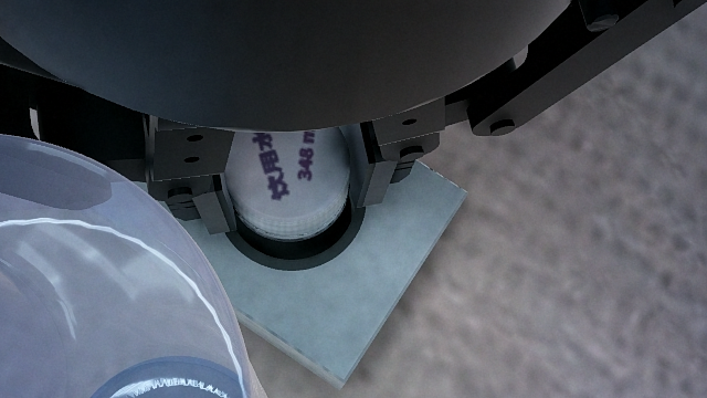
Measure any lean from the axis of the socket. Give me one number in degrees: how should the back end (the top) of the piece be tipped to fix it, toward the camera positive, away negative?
-5°

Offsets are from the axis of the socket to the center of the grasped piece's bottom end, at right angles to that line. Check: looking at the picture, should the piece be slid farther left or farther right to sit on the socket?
Farther right

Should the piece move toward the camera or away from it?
toward

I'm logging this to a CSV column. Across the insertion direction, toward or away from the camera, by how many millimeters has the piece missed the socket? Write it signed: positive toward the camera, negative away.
-2.9
